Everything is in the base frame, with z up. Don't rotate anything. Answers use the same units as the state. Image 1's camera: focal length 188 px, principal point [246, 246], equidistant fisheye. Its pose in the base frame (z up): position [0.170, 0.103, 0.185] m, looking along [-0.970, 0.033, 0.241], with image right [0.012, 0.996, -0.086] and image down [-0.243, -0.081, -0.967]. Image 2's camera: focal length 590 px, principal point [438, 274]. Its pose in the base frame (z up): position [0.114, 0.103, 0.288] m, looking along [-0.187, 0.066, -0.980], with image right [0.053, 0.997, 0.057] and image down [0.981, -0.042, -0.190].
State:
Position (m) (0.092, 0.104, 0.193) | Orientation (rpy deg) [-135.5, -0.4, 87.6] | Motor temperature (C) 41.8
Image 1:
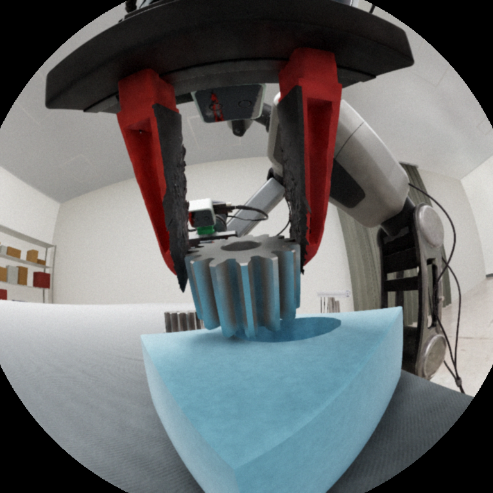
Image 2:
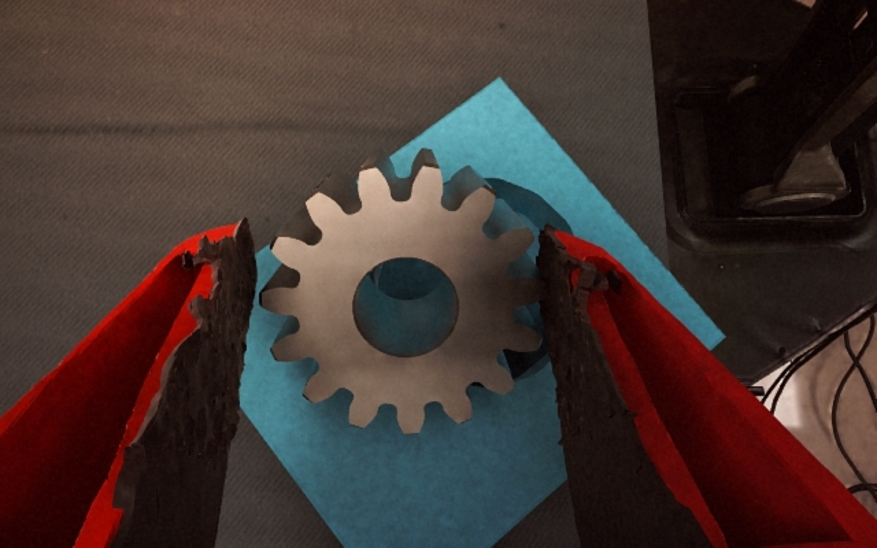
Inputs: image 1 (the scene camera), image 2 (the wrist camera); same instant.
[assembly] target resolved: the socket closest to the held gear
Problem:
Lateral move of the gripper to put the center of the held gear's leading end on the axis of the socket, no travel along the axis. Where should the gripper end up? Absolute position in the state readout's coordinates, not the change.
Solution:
(0.094, 0.120, 0.193)
